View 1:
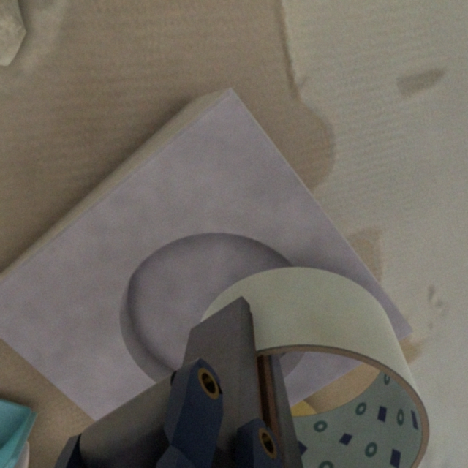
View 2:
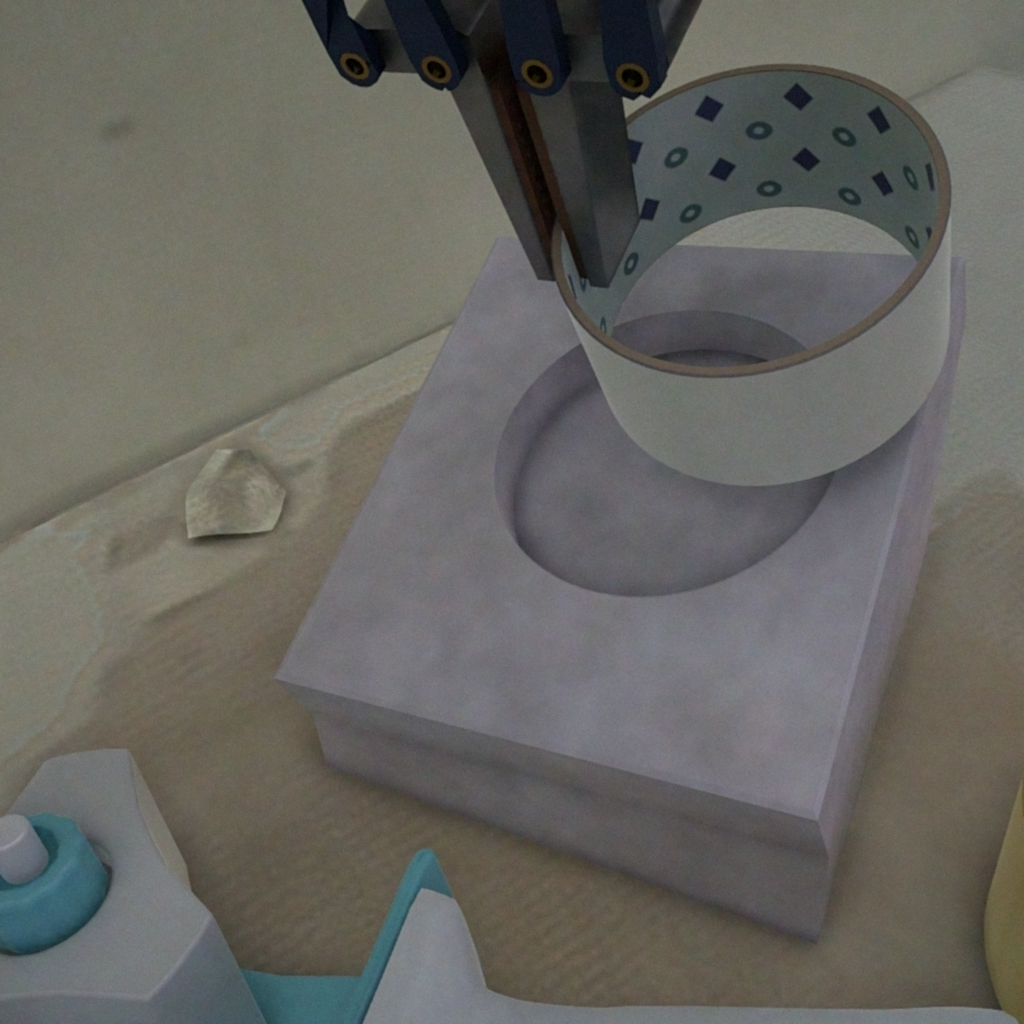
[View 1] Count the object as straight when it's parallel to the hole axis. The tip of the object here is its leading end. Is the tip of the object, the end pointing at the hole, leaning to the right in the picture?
Yes

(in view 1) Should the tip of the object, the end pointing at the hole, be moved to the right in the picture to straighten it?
No

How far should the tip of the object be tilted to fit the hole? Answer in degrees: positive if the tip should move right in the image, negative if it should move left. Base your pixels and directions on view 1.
-3°

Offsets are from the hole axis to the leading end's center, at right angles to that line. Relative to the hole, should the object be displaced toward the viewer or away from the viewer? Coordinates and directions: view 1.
Toward the viewer

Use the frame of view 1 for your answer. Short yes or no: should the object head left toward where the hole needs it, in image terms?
Yes

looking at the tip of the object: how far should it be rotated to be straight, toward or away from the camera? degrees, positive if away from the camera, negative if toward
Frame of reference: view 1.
+6°

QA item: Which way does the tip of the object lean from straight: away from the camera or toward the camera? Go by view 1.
The tip leans 6° toward the camera.
